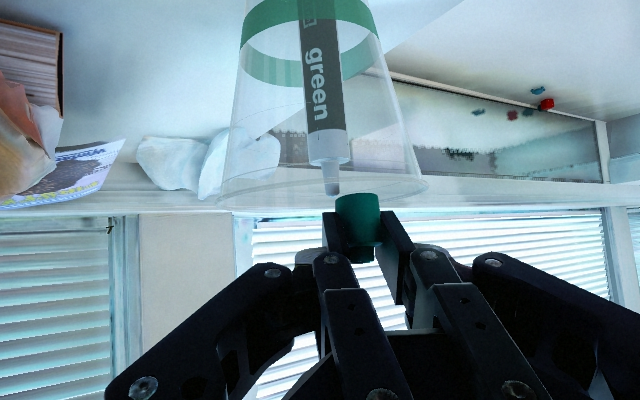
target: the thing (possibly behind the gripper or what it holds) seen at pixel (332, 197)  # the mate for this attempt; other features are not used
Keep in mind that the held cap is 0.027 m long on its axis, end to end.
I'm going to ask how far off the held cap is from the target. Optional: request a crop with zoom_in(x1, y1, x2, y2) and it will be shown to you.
zoom_in(300, 170, 400, 270)
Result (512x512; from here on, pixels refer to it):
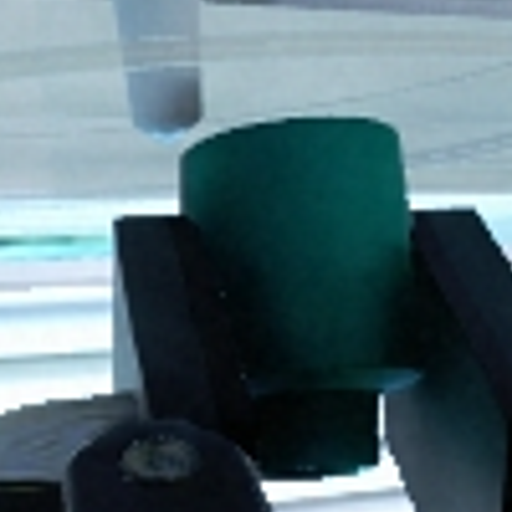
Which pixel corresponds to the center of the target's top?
(168, 139)
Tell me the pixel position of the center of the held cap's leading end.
(287, 143)
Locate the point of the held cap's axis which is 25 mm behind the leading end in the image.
(312, 446)
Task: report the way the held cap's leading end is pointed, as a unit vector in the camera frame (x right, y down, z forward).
[-0.05, -0.96, 0.27]
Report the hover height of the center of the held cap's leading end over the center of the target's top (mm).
1 mm
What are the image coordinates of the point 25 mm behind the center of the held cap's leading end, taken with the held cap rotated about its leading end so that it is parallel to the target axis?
(316, 448)
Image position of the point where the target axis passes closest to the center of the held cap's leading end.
(170, 156)
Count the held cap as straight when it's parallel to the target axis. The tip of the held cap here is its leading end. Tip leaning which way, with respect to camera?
Away from the camera.
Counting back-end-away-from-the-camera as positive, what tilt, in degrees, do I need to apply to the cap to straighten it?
9 degrees
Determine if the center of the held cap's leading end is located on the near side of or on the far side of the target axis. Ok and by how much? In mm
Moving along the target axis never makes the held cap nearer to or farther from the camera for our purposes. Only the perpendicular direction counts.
Unclear from this view: probably between 12 mm to the near side and 2 mm to the far side. I'd look again from closer, or from another side.
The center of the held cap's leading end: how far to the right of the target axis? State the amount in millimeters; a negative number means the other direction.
10
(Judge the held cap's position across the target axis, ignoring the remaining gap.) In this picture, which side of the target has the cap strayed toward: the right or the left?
It has strayed toward the right.
